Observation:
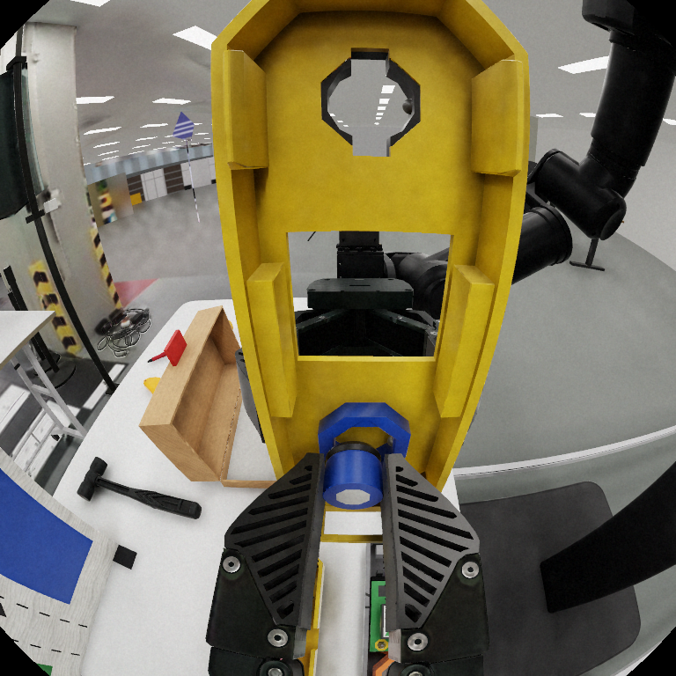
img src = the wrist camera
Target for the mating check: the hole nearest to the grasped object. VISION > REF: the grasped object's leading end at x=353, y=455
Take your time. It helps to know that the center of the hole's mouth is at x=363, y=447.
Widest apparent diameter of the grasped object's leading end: 52 px
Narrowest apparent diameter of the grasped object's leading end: 29 px
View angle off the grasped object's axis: 55 degrees
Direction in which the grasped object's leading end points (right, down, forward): [0.04, -0.54, 0.84]
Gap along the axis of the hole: 0.002 m
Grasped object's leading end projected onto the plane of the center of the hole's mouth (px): x=353, y=451

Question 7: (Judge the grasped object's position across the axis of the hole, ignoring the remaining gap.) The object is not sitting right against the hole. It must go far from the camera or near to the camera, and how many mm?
Near to the camera, by 2 mm.

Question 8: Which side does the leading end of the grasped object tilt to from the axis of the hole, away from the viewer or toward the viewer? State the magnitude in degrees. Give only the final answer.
Toward, 2 degrees

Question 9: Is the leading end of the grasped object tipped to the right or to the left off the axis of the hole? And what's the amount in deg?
0 degrees
